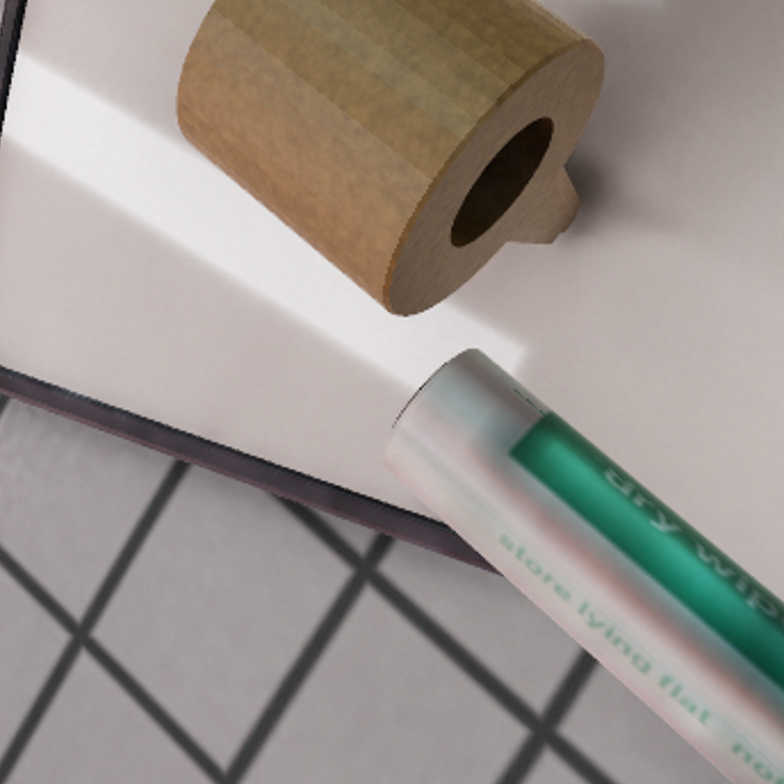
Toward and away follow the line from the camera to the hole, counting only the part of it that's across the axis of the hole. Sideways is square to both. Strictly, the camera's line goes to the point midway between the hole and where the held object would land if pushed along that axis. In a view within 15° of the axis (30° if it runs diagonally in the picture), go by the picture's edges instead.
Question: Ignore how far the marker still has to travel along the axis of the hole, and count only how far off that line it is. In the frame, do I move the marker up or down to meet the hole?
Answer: up
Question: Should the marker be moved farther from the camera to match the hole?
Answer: Yes
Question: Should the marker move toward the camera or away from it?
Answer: away
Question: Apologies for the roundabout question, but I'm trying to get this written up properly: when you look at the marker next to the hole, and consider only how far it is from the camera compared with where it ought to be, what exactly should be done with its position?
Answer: Move it farther from the camera
